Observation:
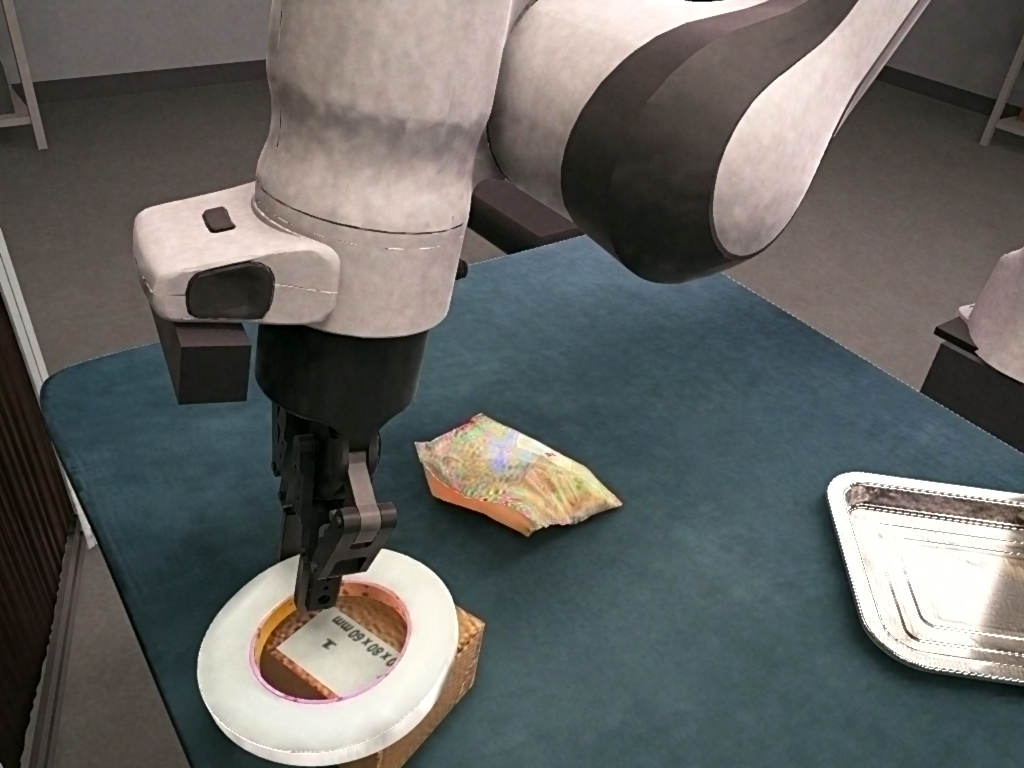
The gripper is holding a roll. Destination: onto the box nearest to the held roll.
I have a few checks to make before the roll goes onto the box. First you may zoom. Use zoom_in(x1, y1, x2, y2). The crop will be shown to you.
zoom_in(20, 258, 530, 768)
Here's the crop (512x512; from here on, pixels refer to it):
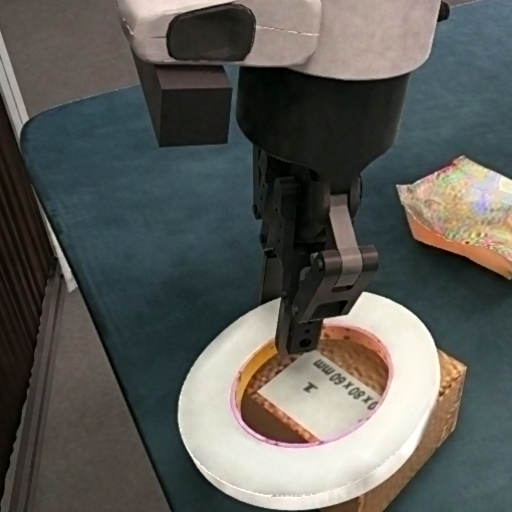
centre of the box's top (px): [335, 364]
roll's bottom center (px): [317, 393]
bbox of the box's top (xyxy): [199, 271, 468, 482]
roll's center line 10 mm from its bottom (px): [315, 380]
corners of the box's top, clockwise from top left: [199, 362], [315, 271], [468, 366], [361, 482]
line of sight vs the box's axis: 39°
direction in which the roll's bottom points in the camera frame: [-0.01, 0.82, 0.57]
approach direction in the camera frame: [-0.08, 0.81, 0.58]
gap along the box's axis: 0.0118 m
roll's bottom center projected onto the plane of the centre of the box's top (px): [318, 408]
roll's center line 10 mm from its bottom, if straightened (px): [316, 380]

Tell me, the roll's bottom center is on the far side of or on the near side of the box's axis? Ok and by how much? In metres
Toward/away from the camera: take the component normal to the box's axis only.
0.0263 m to the near side

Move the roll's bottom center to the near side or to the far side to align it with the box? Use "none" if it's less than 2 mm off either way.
far side

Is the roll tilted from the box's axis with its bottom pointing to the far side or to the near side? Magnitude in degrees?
1° to the near side

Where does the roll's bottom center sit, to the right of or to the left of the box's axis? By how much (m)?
0.0100 m left

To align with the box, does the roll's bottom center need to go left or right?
right

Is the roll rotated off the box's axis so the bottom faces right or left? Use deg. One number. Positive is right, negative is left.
+4

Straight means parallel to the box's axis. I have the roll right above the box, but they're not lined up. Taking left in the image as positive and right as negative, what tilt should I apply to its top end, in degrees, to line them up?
-4°
